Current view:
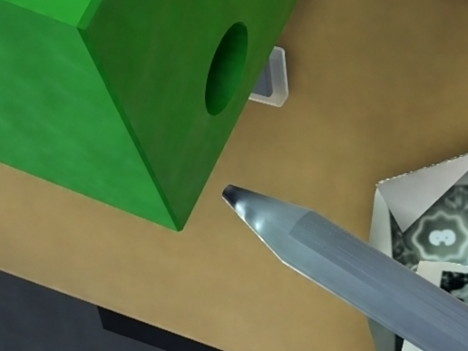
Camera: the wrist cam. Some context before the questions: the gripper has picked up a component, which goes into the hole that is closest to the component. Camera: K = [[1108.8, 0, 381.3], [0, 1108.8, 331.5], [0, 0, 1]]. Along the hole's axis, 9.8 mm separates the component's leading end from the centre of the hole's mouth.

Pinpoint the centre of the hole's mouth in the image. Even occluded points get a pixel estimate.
[226, 69]
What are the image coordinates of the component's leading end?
[226, 191]
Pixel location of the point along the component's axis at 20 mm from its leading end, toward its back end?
[351, 268]
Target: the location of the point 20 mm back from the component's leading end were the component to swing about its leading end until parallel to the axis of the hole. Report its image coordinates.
[368, 245]
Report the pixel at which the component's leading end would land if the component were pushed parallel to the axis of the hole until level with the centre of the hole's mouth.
[159, 165]
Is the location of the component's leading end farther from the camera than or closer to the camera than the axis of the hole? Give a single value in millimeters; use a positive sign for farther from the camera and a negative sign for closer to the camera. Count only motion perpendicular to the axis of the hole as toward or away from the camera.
-13.0
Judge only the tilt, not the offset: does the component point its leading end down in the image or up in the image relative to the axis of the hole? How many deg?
9 degrees up
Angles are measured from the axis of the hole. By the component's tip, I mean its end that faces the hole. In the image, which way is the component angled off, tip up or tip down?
Tip up
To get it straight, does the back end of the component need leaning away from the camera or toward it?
Away from the camera
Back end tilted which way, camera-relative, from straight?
Toward the camera.
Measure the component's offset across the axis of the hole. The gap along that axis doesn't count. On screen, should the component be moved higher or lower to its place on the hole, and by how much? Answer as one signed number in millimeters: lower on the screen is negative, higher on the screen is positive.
+15.3 mm
